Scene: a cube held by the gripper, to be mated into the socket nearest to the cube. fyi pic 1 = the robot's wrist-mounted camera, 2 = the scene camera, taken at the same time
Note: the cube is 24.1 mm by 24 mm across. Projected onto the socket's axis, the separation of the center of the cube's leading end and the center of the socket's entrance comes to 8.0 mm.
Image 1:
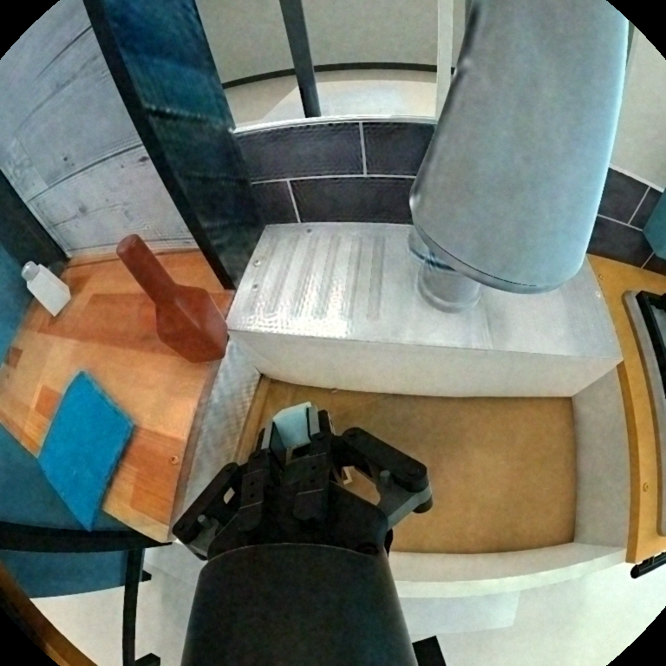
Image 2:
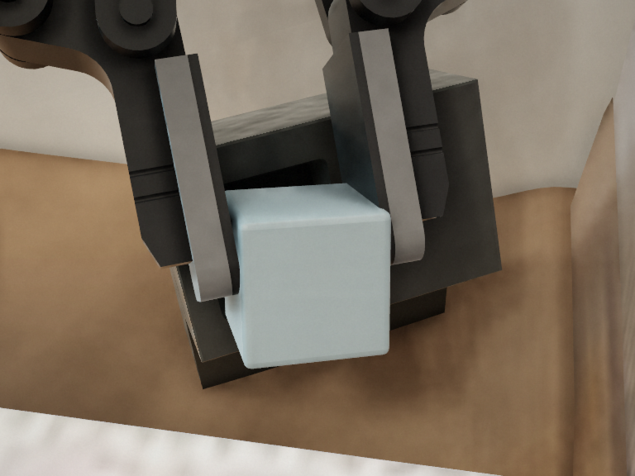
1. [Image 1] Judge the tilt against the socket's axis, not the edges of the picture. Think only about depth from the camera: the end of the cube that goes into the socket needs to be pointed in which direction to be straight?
Toward the camera
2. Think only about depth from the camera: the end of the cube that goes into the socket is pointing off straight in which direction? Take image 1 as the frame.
Away from the camera
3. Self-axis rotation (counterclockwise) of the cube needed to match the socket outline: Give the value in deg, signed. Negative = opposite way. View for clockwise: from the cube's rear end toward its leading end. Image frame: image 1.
11
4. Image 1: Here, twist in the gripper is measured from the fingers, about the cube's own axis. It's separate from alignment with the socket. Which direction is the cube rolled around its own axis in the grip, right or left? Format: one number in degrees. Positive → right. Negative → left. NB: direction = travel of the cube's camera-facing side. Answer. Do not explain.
-6
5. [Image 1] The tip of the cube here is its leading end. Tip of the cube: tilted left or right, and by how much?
Left by 2°
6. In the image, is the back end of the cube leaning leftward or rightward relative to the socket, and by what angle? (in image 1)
Rightward, 2°
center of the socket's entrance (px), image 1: (308, 448)
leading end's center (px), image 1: (303, 439)
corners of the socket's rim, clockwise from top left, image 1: (293, 449), (324, 437), (325, 447), (290, 460)
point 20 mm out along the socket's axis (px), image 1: (297, 424)
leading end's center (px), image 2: (287, 250)
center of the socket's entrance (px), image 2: (274, 240)
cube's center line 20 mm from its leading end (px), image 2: (312, 284)
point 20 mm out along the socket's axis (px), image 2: (301, 272)
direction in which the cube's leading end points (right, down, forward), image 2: [-0.23, -0.26, 0.94]
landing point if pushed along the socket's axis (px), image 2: (277, 238)
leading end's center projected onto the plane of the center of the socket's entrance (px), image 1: (307, 449)
